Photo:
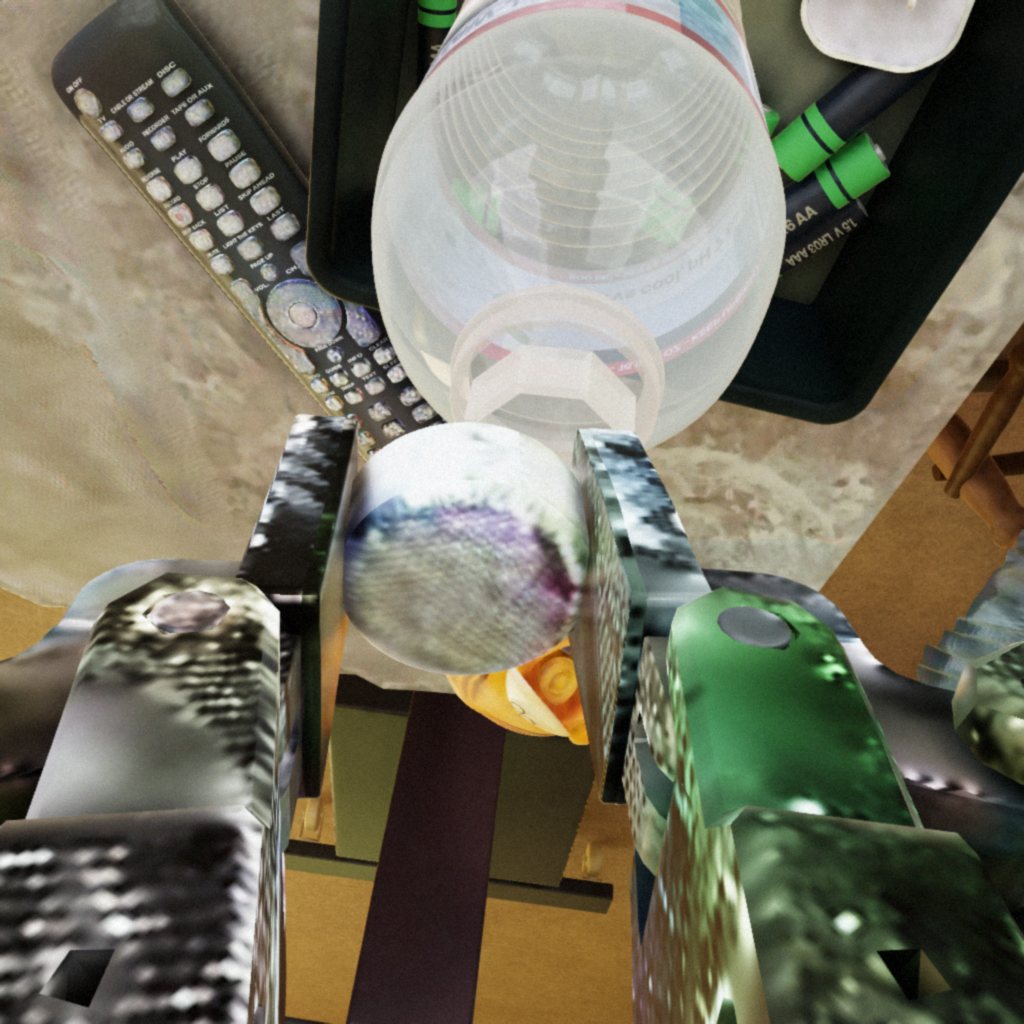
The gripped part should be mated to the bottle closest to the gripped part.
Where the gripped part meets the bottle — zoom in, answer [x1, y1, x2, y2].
[210, 200, 800, 790]
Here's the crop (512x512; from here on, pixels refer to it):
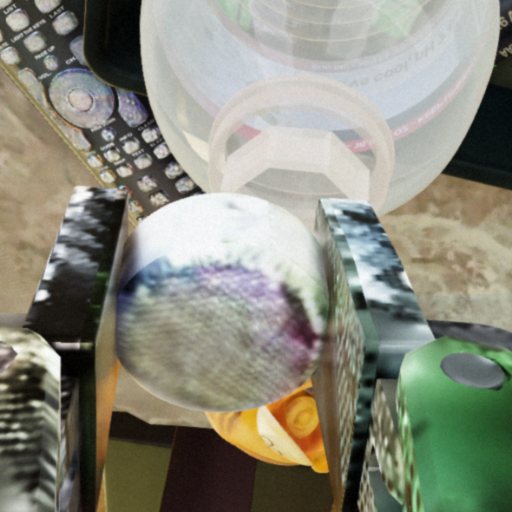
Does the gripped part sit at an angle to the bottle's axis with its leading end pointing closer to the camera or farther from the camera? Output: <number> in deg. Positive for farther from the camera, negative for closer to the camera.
9
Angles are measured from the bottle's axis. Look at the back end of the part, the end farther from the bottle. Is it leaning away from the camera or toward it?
Toward it
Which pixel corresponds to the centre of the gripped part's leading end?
[222, 283]
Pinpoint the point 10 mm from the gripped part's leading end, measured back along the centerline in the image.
[222, 335]
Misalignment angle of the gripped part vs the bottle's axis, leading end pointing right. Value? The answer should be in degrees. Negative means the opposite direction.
-7
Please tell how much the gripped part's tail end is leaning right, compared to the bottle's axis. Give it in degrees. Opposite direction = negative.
7
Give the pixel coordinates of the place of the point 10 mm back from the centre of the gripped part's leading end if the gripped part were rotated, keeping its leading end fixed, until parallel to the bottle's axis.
[209, 343]
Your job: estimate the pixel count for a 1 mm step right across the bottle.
7.2
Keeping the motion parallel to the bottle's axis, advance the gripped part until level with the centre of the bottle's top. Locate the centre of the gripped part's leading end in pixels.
[237, 213]
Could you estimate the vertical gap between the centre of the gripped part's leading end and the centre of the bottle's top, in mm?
14
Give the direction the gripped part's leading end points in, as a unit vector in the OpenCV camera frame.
[-0.04, -0.59, 0.81]
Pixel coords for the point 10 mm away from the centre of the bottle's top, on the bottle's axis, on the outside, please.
[285, 270]
